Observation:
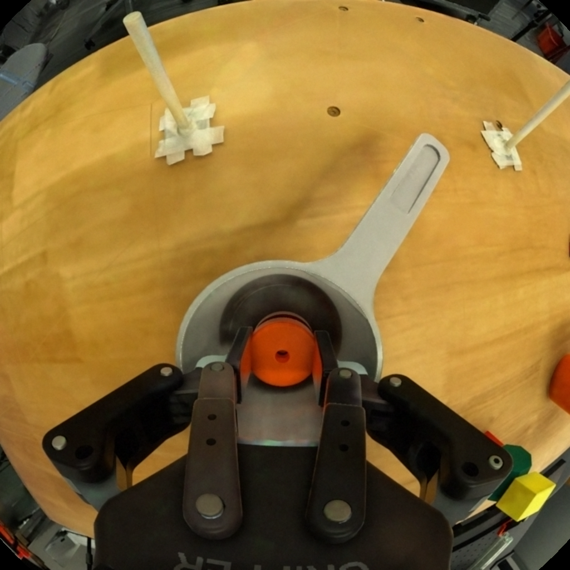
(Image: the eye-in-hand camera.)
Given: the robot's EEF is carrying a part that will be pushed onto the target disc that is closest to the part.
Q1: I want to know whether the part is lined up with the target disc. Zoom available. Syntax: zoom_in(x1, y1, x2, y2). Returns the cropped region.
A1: zoom_in(250, 290, 370, 410)
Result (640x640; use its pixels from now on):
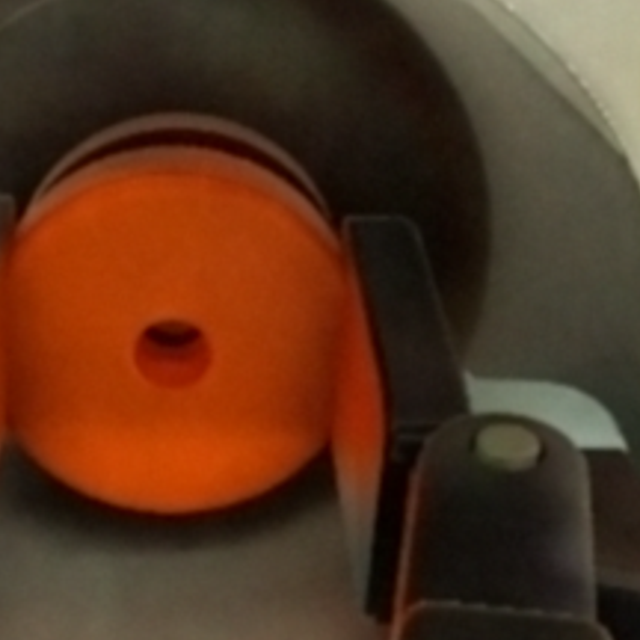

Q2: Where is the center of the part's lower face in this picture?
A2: (172, 313)

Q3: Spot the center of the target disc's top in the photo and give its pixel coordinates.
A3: (176, 297)

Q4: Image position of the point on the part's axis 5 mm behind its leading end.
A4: (172, 333)

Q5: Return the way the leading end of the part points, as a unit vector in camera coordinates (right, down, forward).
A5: [0.00, -0.16, 0.99]

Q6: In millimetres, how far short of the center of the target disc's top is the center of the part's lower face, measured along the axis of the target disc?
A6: 5.7 mm

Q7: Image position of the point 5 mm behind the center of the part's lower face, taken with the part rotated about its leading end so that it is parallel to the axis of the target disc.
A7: (172, 329)

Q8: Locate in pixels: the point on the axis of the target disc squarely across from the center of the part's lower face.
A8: (176, 314)

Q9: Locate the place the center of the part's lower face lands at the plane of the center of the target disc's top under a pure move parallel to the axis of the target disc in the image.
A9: (172, 297)

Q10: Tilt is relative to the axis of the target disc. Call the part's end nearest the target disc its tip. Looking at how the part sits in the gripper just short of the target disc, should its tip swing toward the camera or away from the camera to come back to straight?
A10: Its tip should swing 5° away from the camera.

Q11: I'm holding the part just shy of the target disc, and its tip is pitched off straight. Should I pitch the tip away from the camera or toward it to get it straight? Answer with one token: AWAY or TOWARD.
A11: AWAY
